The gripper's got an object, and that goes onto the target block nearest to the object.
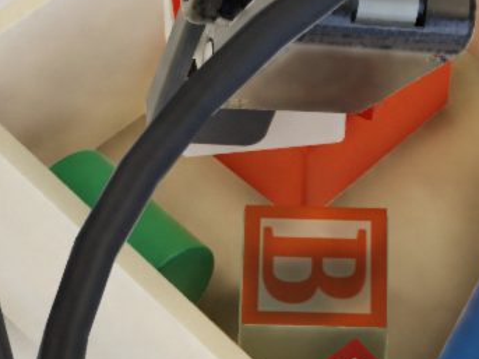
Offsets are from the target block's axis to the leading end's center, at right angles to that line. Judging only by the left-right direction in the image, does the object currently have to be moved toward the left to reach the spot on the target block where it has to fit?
No
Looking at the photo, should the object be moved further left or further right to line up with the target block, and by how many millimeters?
Further right, 12.9 mm
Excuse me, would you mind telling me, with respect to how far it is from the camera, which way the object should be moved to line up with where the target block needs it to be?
Nearer the camera
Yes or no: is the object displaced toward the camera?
No
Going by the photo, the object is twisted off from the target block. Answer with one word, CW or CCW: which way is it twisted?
CCW
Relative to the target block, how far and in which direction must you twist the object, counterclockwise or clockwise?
Twist it 8° clockwise.
